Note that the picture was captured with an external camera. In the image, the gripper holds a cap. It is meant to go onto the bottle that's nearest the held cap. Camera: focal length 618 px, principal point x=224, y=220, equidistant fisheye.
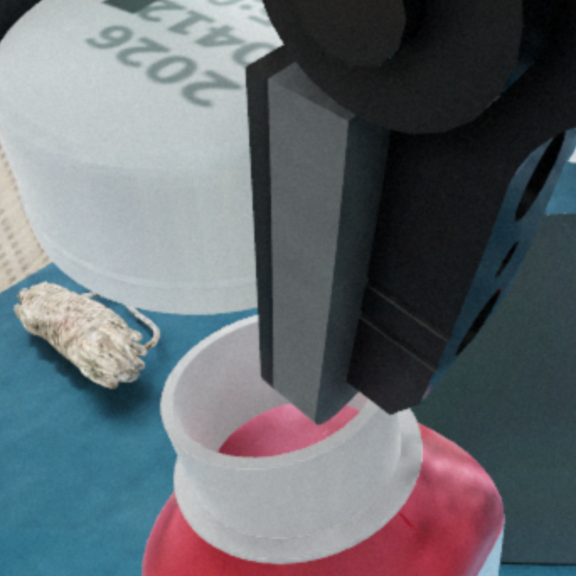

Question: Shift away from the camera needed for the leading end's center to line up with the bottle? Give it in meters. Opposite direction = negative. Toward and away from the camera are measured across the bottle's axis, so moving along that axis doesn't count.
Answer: +0.0051
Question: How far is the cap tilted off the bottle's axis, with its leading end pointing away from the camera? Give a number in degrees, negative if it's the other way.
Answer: +23
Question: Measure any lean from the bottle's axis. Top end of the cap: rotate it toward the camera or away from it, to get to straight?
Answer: Away
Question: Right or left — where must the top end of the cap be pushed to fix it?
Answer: It must be pushed to the left.
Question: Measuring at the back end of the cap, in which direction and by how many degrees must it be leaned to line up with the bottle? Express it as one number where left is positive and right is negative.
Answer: +7°
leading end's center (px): x=209, y=160
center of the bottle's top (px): x=273, y=377
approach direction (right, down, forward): [0.25, 0.87, 0.42]
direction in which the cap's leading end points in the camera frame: [0.07, 0.68, 0.73]
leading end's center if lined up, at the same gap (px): x=206, y=146
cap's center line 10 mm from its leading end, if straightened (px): x=183, y=72
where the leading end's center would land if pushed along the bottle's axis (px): x=278, y=400
